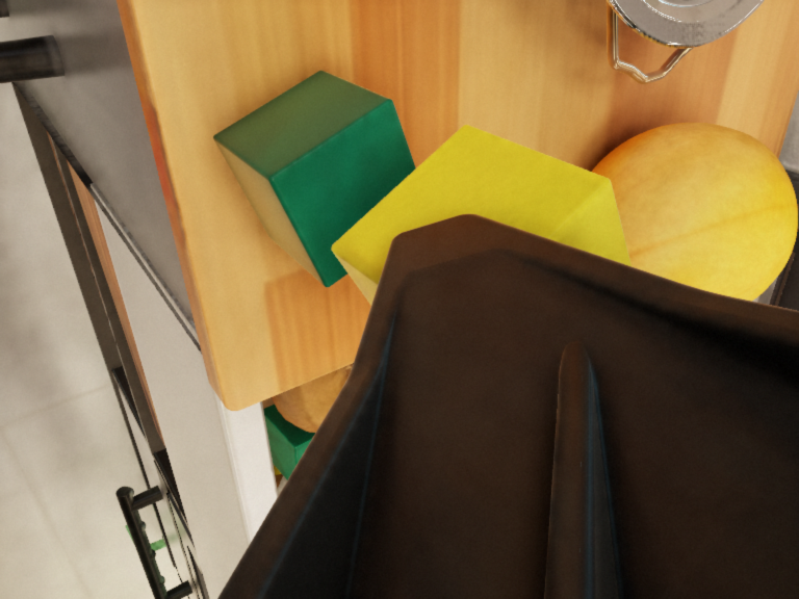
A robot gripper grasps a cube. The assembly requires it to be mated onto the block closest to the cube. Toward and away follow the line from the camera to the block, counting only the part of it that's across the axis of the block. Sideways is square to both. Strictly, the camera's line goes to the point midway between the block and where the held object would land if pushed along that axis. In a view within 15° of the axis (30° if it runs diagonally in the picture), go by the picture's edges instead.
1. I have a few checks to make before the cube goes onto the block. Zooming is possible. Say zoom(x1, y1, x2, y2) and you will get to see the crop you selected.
zoom(150, 0, 620, 470)
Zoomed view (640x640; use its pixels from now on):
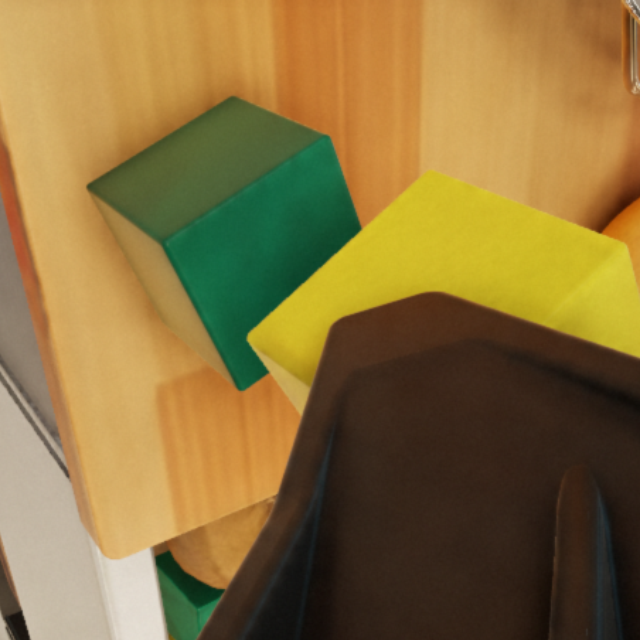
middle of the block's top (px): [285, 270]
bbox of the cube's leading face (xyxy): [241, 165, 498, 480]
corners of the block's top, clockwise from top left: [161, 241], [333, 132], [386, 293], [240, 396]
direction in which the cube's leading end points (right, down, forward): [-0.58, -0.43, 0.69]
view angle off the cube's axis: 46°
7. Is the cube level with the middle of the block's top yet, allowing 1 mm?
no
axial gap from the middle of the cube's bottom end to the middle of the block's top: 27.8 mm
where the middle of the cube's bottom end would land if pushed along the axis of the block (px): [271, 260]
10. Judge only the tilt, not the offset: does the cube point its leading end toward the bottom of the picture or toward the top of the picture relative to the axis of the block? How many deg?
down, 1°
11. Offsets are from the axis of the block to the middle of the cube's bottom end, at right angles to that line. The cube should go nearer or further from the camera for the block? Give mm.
Further, 3.1 mm.
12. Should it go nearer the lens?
No
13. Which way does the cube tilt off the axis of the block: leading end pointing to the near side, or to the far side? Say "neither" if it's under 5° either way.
neither
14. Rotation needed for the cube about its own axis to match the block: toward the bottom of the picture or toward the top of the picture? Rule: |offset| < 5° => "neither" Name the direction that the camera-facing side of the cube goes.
up
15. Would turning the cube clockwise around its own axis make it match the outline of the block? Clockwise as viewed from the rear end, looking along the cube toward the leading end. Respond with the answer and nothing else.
yes
